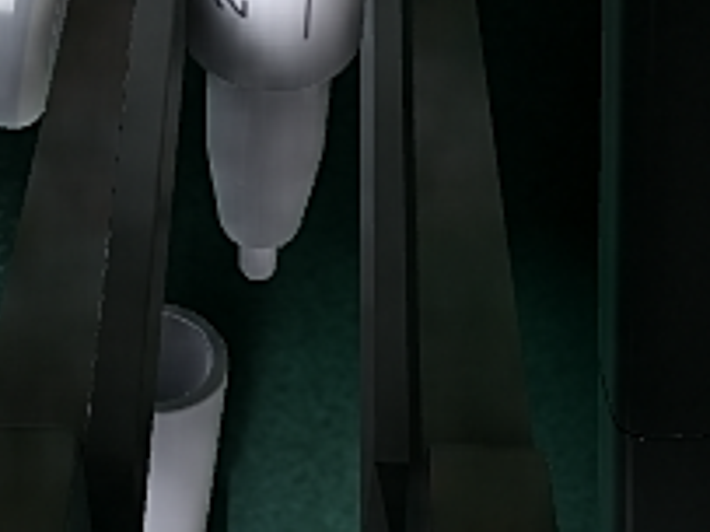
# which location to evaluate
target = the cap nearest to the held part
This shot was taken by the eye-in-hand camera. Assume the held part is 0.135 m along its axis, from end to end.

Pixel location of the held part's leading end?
(257, 273)

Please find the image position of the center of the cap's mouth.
(153, 355)

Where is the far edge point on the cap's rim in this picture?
(159, 313)

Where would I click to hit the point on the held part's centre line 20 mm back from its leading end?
(265, 126)

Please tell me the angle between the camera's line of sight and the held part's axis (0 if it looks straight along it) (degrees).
36 deg

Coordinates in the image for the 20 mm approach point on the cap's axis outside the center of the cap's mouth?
(170, 192)

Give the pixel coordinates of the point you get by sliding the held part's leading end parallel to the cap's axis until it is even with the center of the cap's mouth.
(240, 405)

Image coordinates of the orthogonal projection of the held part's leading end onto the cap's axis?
(166, 224)

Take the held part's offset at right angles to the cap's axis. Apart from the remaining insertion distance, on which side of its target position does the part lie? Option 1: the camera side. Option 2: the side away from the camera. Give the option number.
1

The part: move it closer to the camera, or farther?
Farther

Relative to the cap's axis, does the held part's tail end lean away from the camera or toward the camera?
Toward

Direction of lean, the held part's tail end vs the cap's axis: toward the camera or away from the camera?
Toward

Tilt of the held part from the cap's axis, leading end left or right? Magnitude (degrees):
Right, 3 deg
